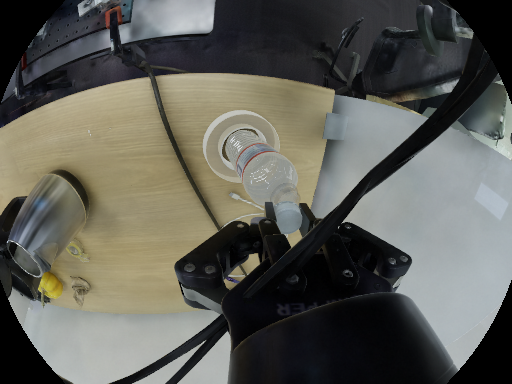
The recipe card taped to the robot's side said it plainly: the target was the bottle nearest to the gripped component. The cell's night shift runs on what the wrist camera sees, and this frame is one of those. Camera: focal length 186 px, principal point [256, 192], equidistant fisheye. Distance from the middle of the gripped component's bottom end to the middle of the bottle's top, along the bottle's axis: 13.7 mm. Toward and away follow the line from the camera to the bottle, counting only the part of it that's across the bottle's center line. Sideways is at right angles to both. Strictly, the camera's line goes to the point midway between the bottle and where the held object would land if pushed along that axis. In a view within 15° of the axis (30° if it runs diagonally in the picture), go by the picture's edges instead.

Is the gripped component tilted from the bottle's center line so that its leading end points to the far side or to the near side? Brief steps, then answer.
Leading end at [285, 215]
10 mm back along its center line: [287, 221]
If it were straight, that would be at [290, 221]
The difference has a component of 2.1 px to the near side
At about 0.76 px/mm, that's 2.1 / 0.76 = 2.8 mm
Its rear end leans asin(2.8 / 10) = 16° that way, so its leading end points to the far side
So: Far side
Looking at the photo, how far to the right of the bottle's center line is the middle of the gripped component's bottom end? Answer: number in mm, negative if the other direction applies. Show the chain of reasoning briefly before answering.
Leading end at [285, 215], bottle at [289, 202]
Gap along the axis ≈ 13.7 mm
Pushed straight on, it lands at [279, 206]
Its miss has a component of 10.4 px left
Scale that way ≈ 1.04 px/mm
Offset = 10.4 / 1.04 = 10.0 mm
So: -10.0
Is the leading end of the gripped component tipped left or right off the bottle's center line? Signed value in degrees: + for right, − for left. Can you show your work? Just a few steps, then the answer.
Leading end at [285, 215]
10 mm back along its center line: [287, 221]
If it were straight, that would be at [290, 221]
The difference has a component of 2.0 px left
At about 1.17 px/mm, that's 2.0 / 1.17 = 1.7 mm
Its rear end leans asin(1.7 / 10) = 10° that way, so its leading end points right
So: +10
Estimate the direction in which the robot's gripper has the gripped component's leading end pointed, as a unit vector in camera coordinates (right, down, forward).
[-0.01, -0.41, 0.91]
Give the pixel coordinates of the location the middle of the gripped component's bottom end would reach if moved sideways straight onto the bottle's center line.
[296, 210]
